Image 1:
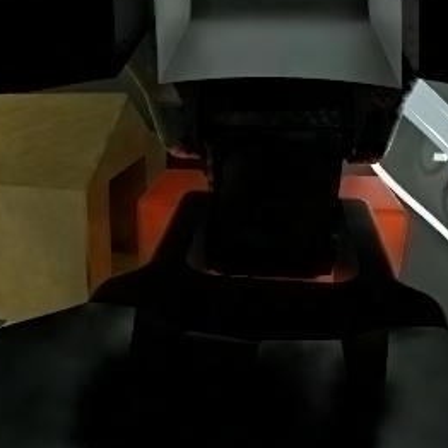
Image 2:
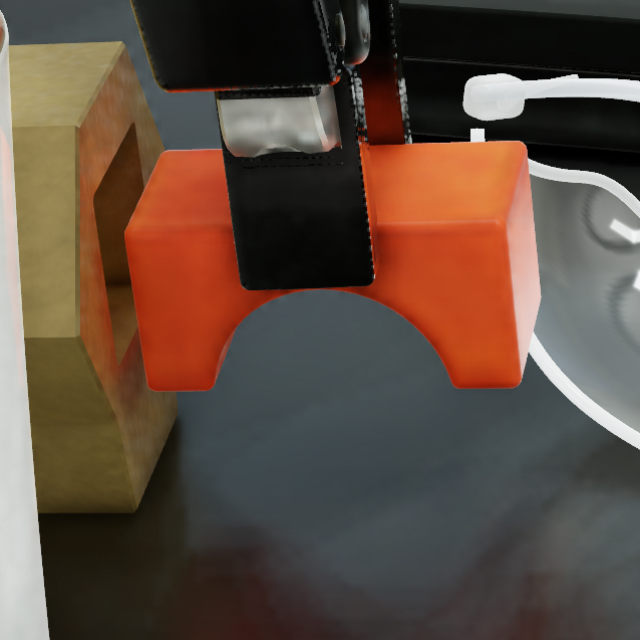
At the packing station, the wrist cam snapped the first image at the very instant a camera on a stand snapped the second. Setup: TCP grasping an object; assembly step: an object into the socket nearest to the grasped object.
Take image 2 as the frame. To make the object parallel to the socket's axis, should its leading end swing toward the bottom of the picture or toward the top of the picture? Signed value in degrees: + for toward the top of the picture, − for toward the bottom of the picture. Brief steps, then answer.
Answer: Leading end at (153, 269)
50 mm back along its center line: (455, 264)
If it were straight, that would be at (455, 264)
The difference has a component of 0.1 px toward the top of the picture
At about 6.25 px/mm, that's 0.1 / 6.25 = 0.0 mm
Its rear end leans asin(0.0 / 50) = 0° that way
Answer: 0
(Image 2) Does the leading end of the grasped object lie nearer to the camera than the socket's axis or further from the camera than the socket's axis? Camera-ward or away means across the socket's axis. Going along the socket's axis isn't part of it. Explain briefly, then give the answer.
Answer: Image 2: leading end at (153, 269), socket at (126, 242)
Image 1: leading end at (153, 235), socket at (130, 223)
Let g be the gap along the axis, d the offset away from image 2's camera, and s the offset downward in image 2
s ≈ 4.6 mm
In image 2 it looks 4.3 mm out along the axis: 0.97 g + 0.26 d = 4.3
In image 1 it looks 2.8 mm across the axis (down is positive): -0.99 d + 0.1 s = 2.8
Solving: g = 5.1 mm, d = -2.4 mm
Answer: nearer
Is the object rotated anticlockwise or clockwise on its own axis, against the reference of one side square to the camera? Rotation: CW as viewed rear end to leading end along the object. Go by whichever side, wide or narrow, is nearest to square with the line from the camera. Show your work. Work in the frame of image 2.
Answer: Across its leading end, its midline runs from (140, 188) to (165, 349)
Square to the camera, that would run from (151, 178) to (154, 361)
So it's rolled about 28° anticlockwise
Answer: anticlockwise
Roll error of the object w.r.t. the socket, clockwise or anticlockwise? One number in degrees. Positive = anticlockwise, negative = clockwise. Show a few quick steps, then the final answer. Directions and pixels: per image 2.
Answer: Across its leading end, its midline runs from (140, 188) to (165, 349)
Matched to the socket, that would run from (141, 187) to (164, 350)
So it's rolled about 1° anticlockwise
Answer: +1
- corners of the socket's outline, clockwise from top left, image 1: (108, 181), (145, 153), (147, 254), (113, 303)
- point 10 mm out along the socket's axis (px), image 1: (168, 226)
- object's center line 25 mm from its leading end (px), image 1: (248, 242)
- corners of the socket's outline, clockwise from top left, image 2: (134, 118), (157, 283), (118, 368), (92, 197)
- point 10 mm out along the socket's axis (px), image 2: (185, 241)
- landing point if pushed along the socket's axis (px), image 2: (123, 270)
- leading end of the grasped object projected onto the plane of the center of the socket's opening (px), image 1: (134, 234)
